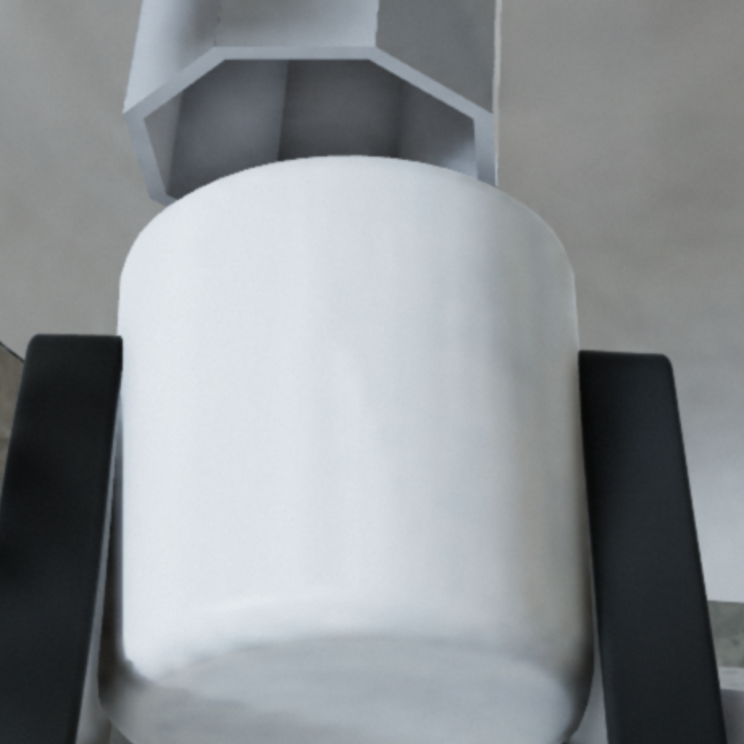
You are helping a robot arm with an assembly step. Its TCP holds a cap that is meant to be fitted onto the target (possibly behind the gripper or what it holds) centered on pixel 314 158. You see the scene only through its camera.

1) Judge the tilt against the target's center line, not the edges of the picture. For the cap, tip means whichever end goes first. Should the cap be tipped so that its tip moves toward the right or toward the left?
Its tip should move toward the right.
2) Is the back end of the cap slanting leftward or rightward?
It slants rightward.
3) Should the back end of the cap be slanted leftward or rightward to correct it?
It should be slanted leftward.
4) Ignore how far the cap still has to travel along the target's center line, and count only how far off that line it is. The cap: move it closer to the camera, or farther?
Closer
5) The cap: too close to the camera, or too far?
Too far
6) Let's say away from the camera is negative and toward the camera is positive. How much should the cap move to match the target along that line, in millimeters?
+9 mm
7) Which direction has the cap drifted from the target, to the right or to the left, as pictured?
It has drifted to the right.
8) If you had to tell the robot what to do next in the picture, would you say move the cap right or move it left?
I'd say move it left.
